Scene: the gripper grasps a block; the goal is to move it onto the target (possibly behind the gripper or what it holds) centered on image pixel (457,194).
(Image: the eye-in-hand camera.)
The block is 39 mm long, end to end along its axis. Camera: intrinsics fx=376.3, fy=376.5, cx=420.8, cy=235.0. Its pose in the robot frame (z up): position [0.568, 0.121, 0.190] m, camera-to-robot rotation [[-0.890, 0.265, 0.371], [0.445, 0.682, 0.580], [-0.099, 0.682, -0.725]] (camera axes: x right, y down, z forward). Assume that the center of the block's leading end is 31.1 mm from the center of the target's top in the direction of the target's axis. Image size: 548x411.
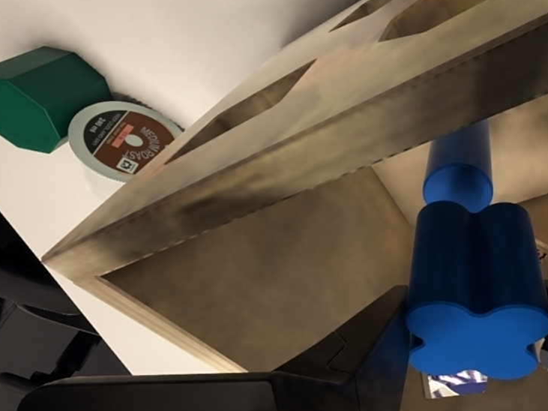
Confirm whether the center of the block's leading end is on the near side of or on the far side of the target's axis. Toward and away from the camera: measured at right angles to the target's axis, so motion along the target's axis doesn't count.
Near side
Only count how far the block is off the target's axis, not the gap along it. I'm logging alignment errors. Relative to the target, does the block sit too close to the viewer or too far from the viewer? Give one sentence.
It sits too close to the viewer.
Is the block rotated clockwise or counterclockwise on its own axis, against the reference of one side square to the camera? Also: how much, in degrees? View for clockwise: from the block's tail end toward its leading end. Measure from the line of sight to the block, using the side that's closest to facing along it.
Clockwise, 5°
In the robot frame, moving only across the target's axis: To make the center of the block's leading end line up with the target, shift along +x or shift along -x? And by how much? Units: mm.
+x, 6.2 mm
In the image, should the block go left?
Yes
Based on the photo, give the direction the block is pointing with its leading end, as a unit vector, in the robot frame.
[0.03, -0.01, -1.00]
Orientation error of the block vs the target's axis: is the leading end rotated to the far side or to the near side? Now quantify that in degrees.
0°
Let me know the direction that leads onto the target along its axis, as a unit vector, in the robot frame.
[0.00, 0.00, -1.00]
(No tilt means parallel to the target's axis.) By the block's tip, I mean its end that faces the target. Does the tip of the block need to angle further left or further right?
Further right
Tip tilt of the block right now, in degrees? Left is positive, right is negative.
+2°
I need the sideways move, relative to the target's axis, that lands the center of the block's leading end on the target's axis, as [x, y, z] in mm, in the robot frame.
[6.2, 0.8, 0.0]
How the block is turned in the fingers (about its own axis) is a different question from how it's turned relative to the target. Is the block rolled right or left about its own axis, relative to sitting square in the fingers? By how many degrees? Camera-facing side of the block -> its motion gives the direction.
Right, 3°
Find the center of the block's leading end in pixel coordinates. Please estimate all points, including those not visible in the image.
(470, 242)
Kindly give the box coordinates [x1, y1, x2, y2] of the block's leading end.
[415, 198, 535, 279]
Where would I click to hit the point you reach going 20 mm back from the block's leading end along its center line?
(472, 288)
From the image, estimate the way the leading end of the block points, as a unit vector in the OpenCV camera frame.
[0.07, -0.68, 0.73]
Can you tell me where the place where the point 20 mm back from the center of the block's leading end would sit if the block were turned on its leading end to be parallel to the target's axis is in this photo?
(470, 288)
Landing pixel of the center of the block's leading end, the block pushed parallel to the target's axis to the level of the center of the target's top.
(471, 188)
